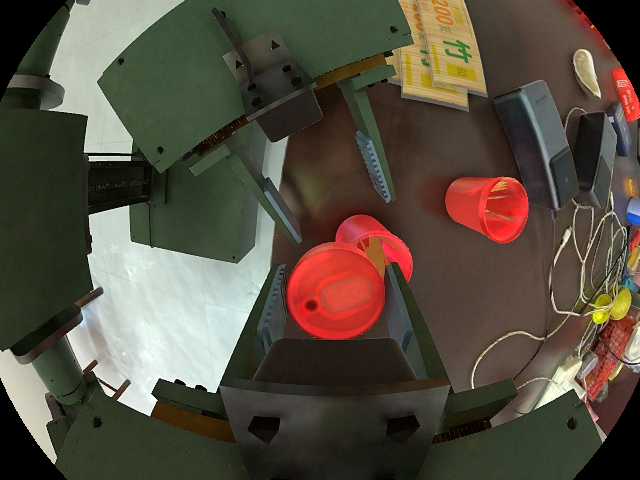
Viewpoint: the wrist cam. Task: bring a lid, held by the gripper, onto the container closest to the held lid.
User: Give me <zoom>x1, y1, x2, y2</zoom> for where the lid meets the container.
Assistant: <zoom>170, 130, 430, 390</zoom>
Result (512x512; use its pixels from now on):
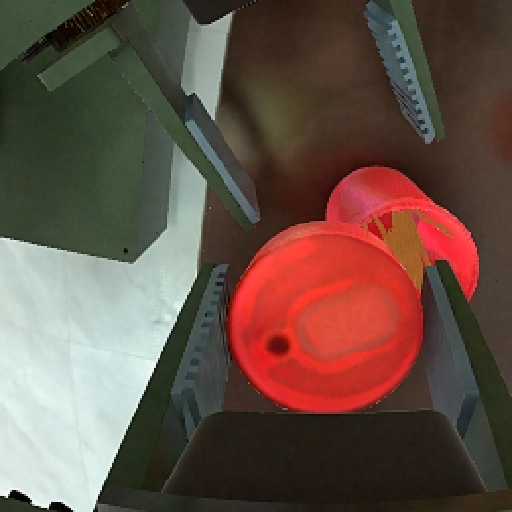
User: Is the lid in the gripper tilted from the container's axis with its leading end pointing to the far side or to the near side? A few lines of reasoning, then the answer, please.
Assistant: If it were straight, the lid would be seen about 26° from end-on
It's seen about 17° from end-on
Its tail end leans 26 - 17 = 9° to the near side, so its leading end points to the far side
=> Far side
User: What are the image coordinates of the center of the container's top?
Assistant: x=407, y=276
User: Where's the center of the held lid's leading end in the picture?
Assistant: x=325, y=306
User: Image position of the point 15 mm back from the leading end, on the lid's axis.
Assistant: x=325, y=322
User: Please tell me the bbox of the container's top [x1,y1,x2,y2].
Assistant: [331, 203, 478, 342]
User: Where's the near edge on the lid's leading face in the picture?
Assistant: x=300, y=224
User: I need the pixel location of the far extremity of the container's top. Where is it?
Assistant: x=421, y=340
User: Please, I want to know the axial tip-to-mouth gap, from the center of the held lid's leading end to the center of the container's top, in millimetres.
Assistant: 8.5
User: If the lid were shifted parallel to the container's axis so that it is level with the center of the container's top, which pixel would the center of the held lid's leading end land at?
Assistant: x=324, y=294
